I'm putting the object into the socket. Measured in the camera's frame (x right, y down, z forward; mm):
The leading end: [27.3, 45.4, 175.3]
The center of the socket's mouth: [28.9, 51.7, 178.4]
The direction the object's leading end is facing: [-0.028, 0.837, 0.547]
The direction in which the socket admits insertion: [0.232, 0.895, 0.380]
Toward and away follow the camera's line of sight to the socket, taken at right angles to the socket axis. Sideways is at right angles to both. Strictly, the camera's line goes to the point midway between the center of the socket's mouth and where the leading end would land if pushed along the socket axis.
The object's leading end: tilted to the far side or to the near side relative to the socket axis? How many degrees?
far side, 10°

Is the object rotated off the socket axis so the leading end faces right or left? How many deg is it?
left, 15°

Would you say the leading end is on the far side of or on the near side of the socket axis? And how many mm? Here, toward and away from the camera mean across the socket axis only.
0 mm
